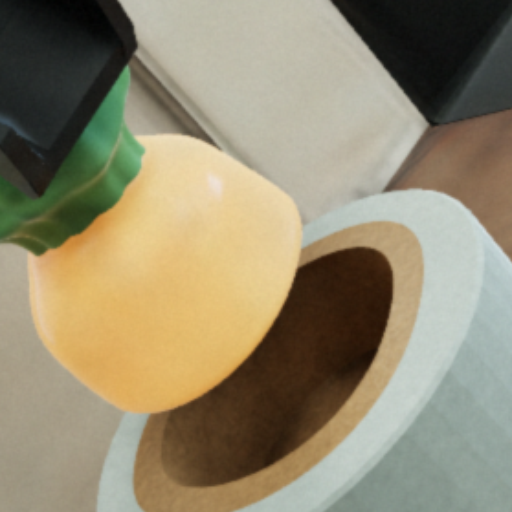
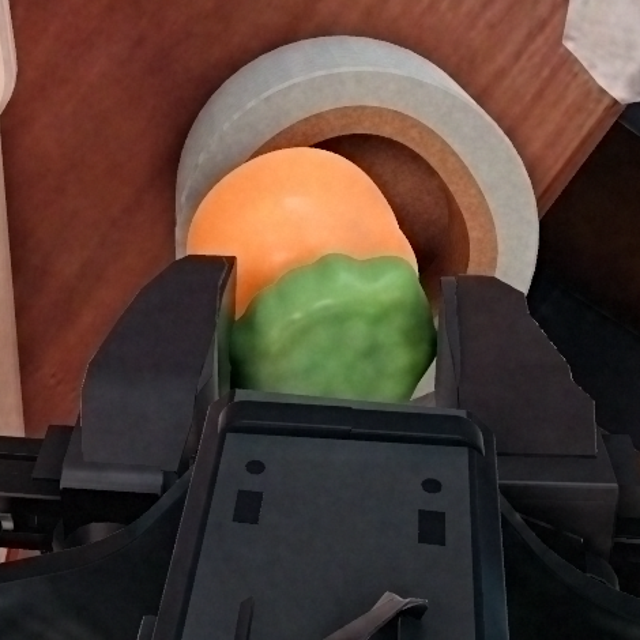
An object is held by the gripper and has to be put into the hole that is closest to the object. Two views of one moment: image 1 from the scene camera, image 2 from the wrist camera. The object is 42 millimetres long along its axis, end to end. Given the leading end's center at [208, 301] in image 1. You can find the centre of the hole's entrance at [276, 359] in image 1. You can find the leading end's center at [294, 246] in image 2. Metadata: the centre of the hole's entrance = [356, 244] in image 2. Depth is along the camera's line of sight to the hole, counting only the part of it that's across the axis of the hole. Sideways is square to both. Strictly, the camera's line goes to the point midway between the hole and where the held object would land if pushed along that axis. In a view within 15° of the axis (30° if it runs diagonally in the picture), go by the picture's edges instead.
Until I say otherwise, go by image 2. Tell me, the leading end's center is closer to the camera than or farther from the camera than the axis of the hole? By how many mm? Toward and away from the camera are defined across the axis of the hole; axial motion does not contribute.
closer, 6.2 mm

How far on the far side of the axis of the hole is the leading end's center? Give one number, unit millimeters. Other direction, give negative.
-6.2

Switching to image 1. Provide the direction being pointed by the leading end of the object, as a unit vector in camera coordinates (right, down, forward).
[0.63, 0.61, 0.49]

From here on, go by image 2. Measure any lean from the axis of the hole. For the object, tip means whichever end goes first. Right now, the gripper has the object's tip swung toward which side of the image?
Left

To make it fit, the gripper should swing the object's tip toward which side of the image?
Right

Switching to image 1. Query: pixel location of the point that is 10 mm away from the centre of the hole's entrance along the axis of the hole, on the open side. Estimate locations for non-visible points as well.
[229, 312]

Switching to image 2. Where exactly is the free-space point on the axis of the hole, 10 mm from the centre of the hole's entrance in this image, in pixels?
[364, 263]

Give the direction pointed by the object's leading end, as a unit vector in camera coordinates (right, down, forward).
[-0.04, -0.34, 0.94]

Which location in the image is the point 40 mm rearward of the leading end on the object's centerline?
[337, 364]

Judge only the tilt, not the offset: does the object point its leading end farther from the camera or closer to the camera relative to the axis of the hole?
closer

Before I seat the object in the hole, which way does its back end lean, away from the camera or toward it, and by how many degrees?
Away from the camera, by 7 degrees.

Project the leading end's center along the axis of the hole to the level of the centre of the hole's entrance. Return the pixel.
[290, 231]

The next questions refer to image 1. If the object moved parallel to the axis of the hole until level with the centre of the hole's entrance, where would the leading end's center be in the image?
[244, 338]

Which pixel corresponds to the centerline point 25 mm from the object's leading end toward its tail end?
[80, 197]
